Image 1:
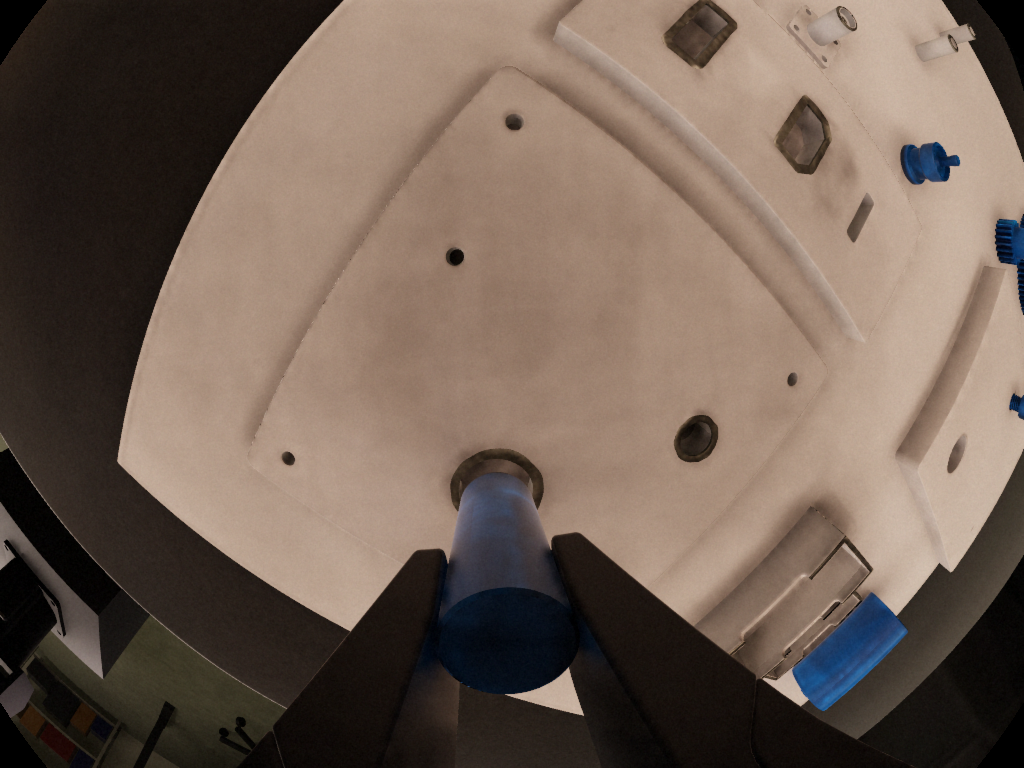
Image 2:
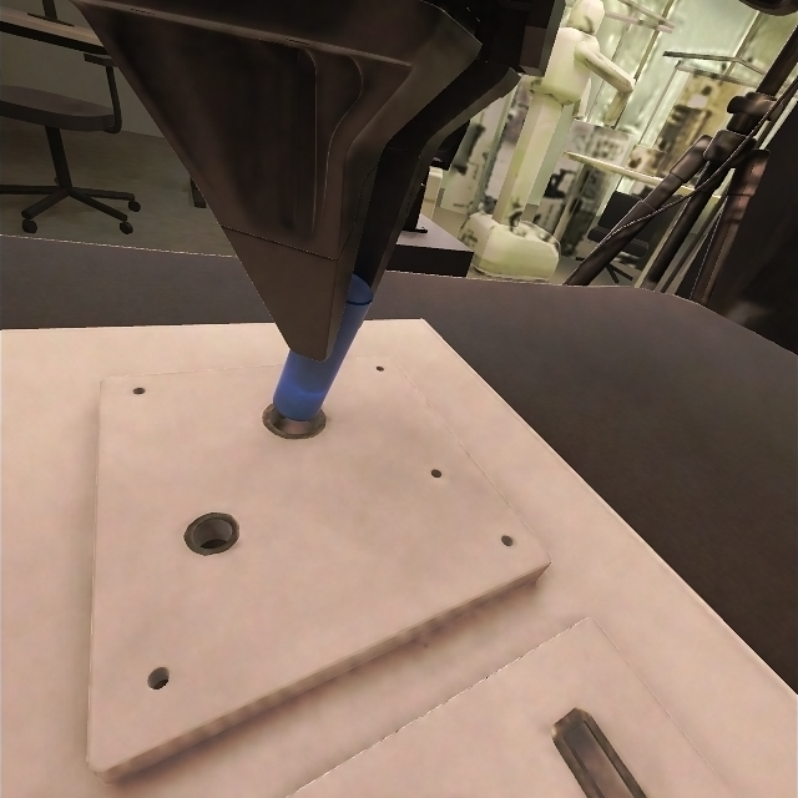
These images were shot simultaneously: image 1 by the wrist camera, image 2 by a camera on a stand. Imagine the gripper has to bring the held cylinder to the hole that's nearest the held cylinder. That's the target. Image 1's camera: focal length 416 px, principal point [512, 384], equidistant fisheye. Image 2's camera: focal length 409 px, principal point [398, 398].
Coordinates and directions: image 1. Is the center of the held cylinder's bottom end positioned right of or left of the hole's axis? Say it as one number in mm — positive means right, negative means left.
0.0

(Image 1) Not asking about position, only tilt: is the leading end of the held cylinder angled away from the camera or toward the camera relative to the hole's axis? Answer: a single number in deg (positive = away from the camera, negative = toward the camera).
14

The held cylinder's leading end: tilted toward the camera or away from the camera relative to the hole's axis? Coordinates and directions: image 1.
Away
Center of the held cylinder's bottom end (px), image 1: [496, 506]
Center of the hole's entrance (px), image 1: [496, 491]
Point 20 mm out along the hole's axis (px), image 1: [498, 545]
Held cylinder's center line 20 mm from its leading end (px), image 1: [499, 544]
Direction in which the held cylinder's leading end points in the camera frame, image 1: [-0.06, -0.04, 1.00]
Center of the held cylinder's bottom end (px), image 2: [296, 404]
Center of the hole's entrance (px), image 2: [295, 417]
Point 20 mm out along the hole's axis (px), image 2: [300, 370]
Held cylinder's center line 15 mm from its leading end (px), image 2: [309, 373]
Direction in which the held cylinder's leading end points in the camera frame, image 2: [-0.43, 0.65, 0.62]
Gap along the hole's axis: 6.0 mm
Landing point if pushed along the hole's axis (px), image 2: [294, 417]
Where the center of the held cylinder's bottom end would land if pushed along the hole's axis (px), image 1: [496, 492]
